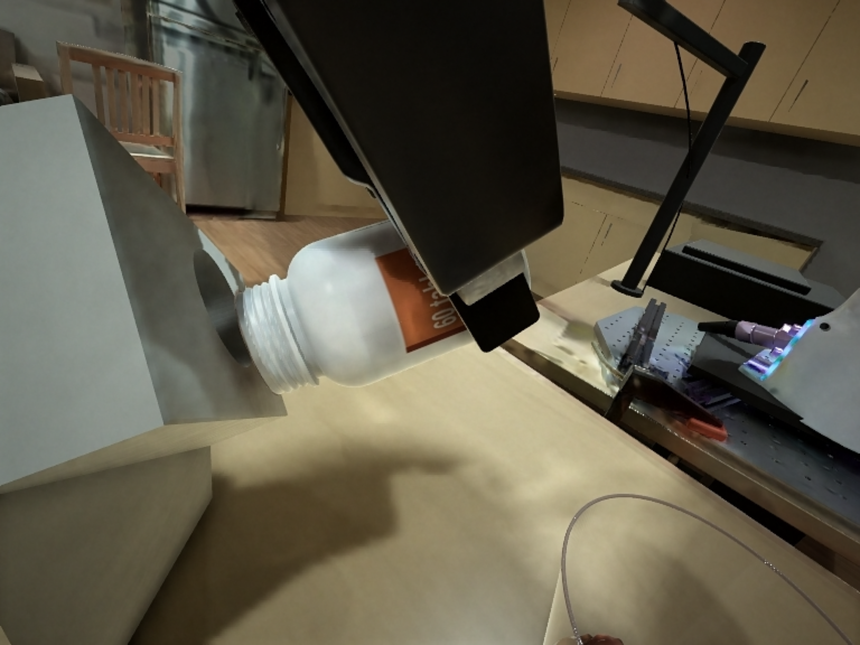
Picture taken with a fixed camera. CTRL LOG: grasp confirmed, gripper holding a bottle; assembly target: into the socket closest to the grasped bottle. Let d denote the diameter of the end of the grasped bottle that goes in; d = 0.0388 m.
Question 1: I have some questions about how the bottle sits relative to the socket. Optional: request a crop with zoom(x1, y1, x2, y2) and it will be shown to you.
zoom(120, 180, 440, 500)
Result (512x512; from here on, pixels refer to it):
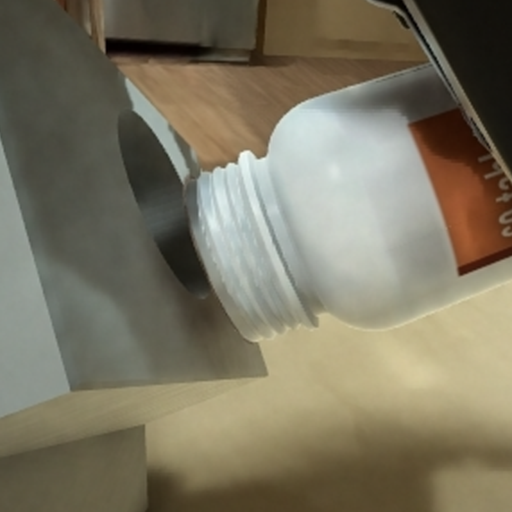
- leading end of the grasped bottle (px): (223, 261)
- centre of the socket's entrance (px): (169, 205)
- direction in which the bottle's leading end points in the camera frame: [-0.91, 0.35, -0.22]
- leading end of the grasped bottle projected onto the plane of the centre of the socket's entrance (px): (189, 272)

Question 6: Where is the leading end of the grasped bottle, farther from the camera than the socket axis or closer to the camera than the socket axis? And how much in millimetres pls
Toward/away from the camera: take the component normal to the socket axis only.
5 mm closer

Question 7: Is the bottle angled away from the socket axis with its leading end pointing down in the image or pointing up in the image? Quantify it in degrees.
1° down

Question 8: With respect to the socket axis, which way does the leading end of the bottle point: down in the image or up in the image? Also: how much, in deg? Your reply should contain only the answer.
1° down

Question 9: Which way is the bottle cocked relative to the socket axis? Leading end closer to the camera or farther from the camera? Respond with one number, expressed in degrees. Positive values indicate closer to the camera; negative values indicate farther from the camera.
-1

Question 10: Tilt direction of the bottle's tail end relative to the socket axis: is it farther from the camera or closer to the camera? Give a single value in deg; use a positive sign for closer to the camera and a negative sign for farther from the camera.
1
